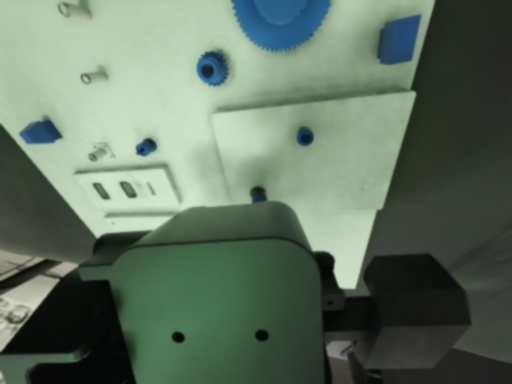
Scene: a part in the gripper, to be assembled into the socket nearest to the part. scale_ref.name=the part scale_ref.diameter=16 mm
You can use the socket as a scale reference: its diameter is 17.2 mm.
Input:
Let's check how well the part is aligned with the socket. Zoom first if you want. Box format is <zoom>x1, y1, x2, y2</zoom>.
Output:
<zoom>210, 140, 310, 240</zoom>
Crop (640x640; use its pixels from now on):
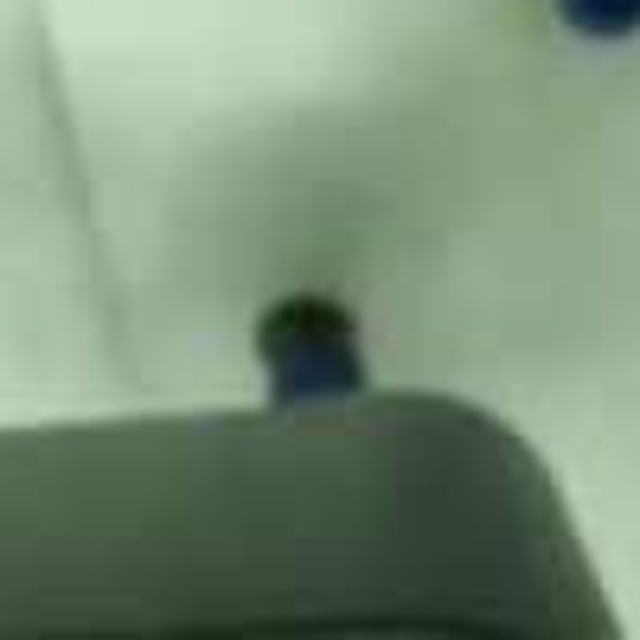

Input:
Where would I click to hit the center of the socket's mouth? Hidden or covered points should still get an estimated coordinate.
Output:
[309, 342]

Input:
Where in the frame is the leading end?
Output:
[317, 376]

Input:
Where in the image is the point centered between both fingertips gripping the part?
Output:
[307, 509]

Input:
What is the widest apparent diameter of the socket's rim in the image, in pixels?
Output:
109

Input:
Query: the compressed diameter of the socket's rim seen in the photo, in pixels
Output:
87

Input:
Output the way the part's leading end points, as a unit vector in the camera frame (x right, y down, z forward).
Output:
[0.02, -0.64, 0.77]

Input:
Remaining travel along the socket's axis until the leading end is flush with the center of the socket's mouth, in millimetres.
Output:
3.3 mm

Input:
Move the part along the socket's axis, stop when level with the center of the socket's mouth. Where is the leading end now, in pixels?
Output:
[319, 364]

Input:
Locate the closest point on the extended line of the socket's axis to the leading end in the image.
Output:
[306, 354]

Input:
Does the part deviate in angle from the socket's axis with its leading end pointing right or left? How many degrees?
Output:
7 degrees left

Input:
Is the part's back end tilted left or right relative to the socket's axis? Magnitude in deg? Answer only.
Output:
7 degrees right

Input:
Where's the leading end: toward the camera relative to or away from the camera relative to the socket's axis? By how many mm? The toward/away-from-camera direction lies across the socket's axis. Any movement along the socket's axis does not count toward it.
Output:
3.8 mm away

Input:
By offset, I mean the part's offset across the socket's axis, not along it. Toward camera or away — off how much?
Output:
3.8 mm away from the camera.

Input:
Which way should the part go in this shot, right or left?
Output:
It should go left.

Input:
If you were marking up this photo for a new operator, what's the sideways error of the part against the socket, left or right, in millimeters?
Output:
Right, 2.3 mm
